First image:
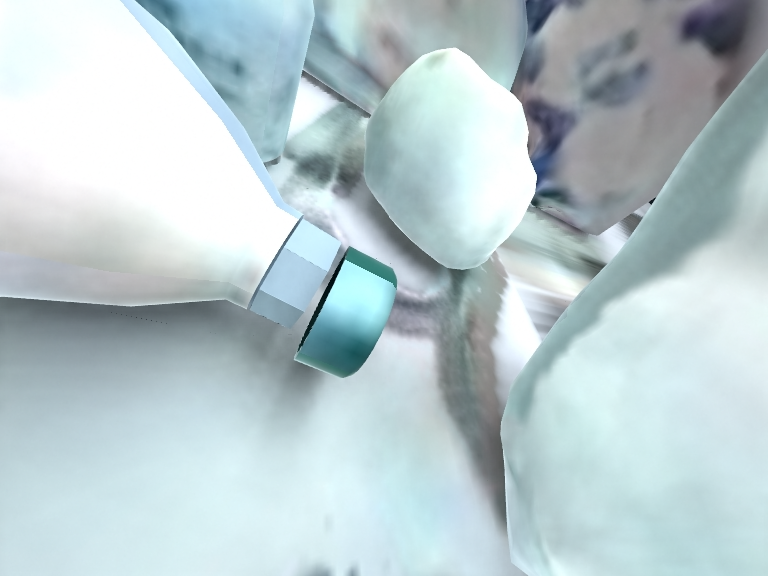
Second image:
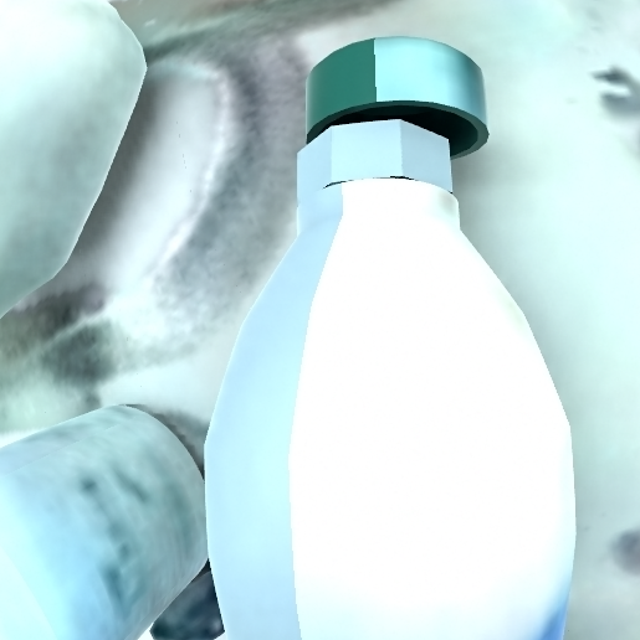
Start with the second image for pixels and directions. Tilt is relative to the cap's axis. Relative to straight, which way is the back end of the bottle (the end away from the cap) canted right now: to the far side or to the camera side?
Camera side

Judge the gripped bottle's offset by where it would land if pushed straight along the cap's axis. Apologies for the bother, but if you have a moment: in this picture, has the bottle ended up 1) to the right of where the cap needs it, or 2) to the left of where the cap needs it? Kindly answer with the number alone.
2

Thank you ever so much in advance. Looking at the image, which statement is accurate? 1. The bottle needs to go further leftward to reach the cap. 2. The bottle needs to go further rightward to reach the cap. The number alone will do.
2
